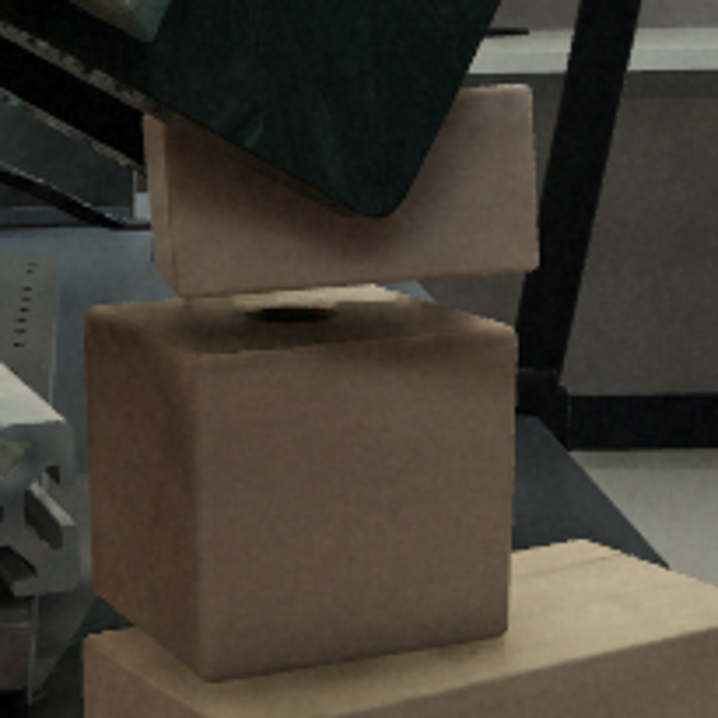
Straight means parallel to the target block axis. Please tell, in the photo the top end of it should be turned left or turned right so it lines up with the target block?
right

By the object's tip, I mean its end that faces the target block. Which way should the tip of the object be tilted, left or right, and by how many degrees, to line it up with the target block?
Left, 3 degrees

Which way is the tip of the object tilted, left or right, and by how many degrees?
Right, 3 degrees

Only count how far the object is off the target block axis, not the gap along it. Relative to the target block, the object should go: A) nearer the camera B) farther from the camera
B

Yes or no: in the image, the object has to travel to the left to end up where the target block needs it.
Yes

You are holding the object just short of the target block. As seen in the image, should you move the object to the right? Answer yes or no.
No

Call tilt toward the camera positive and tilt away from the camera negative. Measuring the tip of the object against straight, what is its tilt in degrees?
+4°
